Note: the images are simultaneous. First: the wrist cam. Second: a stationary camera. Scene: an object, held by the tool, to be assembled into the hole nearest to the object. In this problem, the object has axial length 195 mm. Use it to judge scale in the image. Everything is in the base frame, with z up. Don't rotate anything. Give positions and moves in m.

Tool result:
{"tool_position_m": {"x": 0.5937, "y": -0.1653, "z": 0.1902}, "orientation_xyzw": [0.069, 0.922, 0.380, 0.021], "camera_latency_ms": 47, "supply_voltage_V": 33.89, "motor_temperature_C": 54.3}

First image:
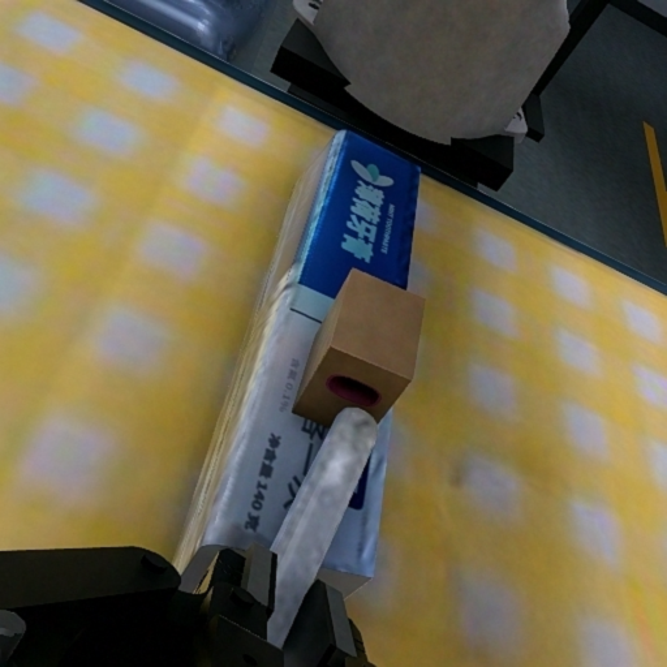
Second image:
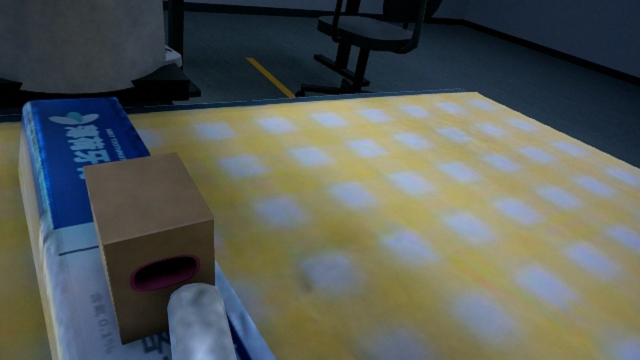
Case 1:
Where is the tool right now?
{"x": 0.5937, "y": -0.1653, "z": 0.1902}

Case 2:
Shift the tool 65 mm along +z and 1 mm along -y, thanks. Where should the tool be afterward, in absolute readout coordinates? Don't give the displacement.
{"x": 0.5937, "y": -0.1663, "z": 0.2552}
